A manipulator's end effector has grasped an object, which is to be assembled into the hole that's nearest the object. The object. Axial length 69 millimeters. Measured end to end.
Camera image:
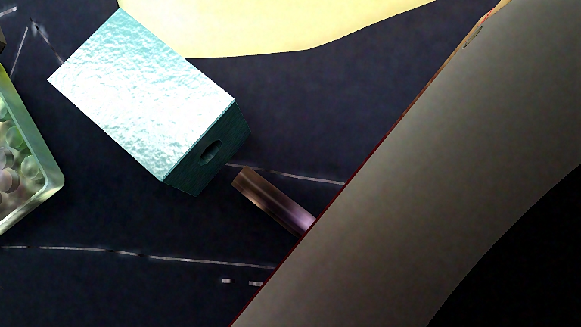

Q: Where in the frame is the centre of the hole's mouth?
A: x=210, y=152

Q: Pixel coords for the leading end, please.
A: x=238, y=175

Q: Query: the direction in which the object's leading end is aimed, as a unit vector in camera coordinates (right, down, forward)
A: [-0.79, -0.62, 0.01]

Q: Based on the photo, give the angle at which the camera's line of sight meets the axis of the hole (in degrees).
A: 70°

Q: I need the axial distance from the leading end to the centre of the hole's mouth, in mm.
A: 13.9 mm

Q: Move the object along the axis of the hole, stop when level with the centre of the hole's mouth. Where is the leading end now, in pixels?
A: x=214, y=154

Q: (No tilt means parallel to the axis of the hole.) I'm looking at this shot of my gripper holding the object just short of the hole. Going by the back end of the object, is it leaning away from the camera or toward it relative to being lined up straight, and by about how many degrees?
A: Away from the camera, 9°

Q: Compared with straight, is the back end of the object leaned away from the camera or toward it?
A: Away from the camera

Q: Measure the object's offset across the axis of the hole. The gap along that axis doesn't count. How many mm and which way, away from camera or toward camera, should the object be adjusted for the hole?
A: 4.6 mm toward the camera.

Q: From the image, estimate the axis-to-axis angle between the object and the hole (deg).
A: 10°
